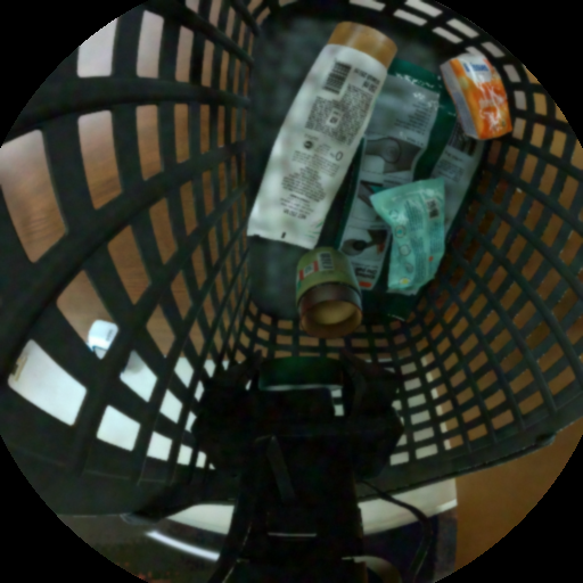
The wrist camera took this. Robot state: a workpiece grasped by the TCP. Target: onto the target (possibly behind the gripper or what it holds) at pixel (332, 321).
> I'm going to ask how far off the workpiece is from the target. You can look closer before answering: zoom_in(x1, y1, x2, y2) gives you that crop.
zoom_in(220, 220, 440, 440)
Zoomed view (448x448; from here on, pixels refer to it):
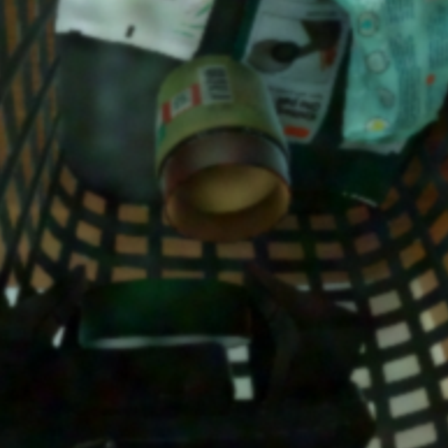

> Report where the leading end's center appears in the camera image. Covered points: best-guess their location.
[164, 298]

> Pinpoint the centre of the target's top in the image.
[228, 207]

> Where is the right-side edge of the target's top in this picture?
[292, 201]

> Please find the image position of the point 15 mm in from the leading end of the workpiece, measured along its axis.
[165, 335]

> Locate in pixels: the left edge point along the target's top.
[163, 212]

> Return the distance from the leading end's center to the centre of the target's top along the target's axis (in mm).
43.3 mm

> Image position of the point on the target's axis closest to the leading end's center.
[239, 291]

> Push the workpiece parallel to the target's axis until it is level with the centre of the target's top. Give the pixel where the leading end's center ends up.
[163, 214]

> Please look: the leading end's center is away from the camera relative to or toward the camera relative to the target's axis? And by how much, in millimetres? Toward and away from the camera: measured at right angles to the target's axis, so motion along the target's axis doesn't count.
Away, 1.2 mm

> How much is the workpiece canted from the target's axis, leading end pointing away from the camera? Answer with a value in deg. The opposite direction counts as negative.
-15

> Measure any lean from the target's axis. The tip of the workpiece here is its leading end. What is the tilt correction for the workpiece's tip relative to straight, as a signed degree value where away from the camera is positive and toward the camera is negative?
+15°
